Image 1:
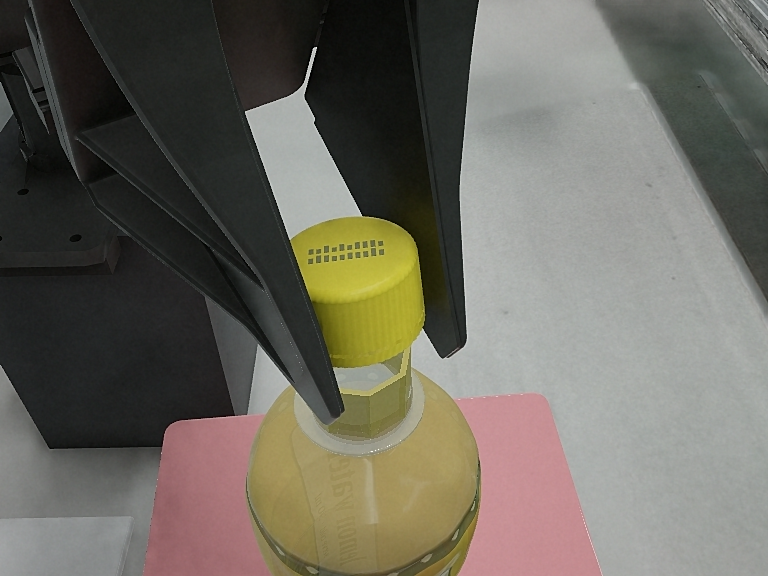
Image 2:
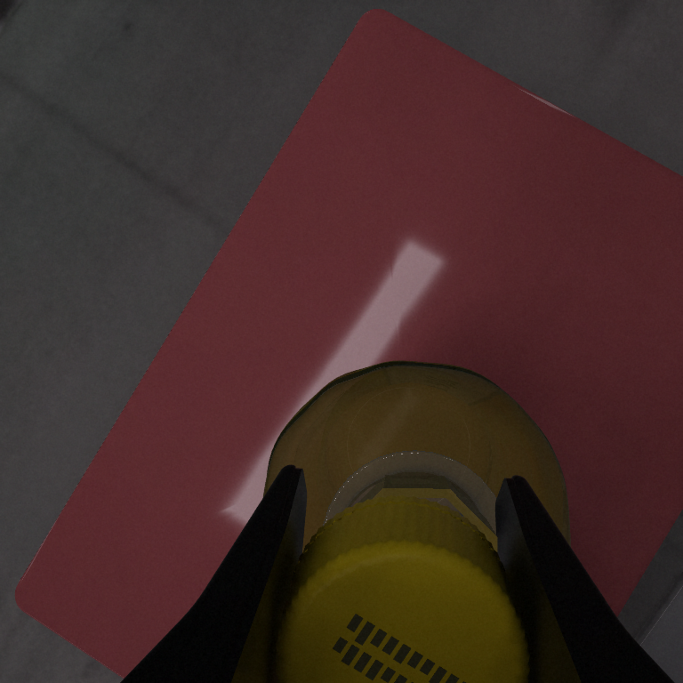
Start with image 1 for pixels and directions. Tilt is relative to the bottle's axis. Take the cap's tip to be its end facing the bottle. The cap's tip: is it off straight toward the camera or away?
Toward, by 6°.

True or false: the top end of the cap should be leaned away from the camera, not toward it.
False

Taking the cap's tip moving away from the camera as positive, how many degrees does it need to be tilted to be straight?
6°

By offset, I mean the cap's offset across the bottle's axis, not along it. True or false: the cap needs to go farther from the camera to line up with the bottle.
False

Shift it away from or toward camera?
Toward

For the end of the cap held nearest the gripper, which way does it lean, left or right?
left

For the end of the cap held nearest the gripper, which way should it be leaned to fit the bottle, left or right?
right
